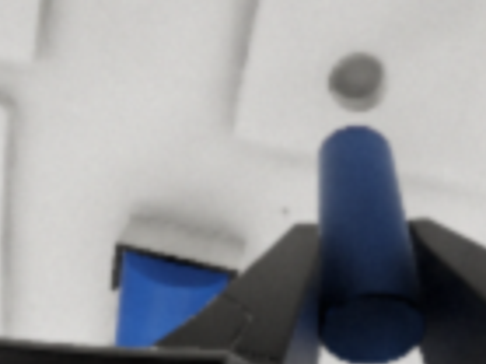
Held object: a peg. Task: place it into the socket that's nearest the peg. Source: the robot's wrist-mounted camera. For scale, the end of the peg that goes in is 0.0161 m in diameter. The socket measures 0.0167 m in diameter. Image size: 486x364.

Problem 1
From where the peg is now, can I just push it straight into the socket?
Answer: Not yet. Tilt the peg's rear end 10.9° toward the top of the picture, pivoting on its leading end. Move the peg 4.5 mm to the right and 5.2 mm toward the top of the picture. Then push it straight in.

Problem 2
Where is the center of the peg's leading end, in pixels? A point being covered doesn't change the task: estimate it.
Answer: [355, 157]

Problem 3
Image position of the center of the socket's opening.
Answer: [359, 82]

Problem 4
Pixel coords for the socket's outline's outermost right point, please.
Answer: [389, 83]

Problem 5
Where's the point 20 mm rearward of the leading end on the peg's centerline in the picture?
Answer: [361, 214]

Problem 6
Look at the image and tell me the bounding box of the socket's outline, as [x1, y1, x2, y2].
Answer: [328, 52, 388, 112]

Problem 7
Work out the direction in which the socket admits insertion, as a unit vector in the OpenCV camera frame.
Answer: [0.02, -0.24, 0.97]

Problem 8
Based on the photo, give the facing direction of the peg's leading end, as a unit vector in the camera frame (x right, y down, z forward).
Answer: [0.03, -0.42, 0.91]

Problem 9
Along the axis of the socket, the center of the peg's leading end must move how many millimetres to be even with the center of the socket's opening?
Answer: Can't tell exactly when looking along the axis: probably 43 to 61 mm. A look from the side would help.

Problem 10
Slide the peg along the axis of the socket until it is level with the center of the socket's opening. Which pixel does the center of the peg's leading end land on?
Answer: [342, 100]

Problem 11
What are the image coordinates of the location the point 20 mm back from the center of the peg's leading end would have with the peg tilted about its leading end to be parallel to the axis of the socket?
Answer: [363, 195]
